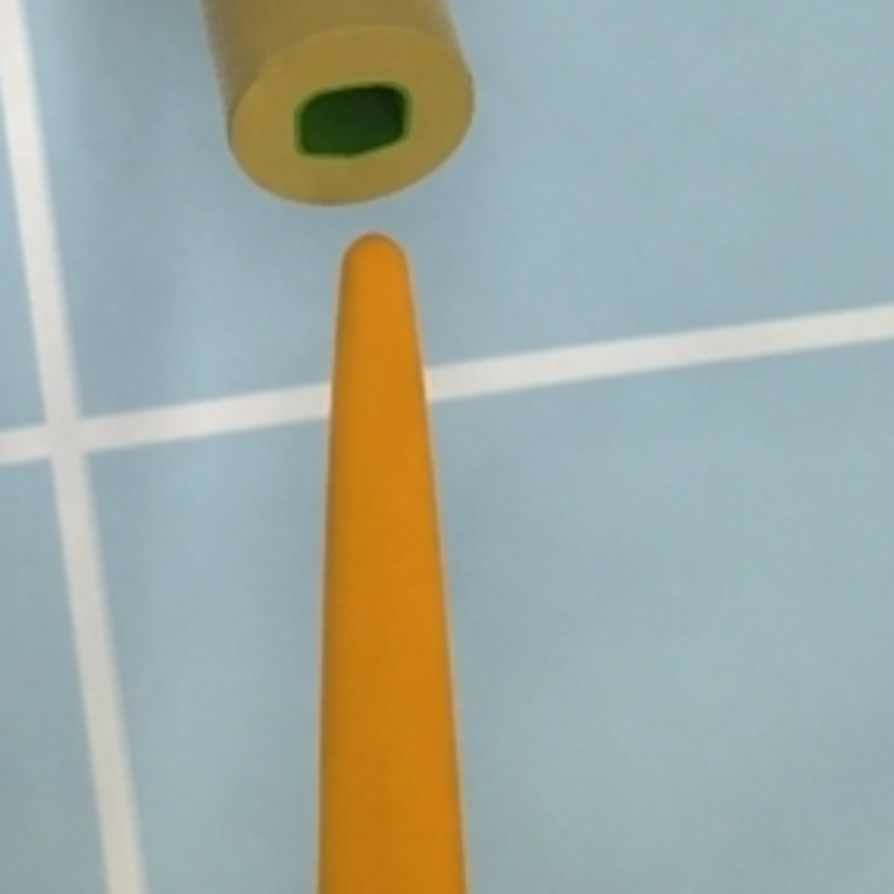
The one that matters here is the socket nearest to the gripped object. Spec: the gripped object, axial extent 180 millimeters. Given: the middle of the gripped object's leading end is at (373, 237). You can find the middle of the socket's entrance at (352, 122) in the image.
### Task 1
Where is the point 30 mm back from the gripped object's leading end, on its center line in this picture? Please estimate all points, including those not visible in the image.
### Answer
(384, 675)
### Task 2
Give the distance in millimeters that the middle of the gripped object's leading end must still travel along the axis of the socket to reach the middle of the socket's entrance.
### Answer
7.7 mm
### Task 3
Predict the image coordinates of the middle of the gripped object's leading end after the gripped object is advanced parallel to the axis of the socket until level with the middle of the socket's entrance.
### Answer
(350, 149)
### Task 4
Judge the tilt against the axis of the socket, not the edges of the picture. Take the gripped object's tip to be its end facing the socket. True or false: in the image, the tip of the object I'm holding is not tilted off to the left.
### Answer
True
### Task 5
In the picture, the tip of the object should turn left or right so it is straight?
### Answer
left
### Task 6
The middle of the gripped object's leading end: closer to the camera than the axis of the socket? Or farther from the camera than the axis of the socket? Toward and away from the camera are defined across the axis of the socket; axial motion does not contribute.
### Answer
farther
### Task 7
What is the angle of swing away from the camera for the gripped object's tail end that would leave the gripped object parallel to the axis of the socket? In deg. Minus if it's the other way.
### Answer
-4.4
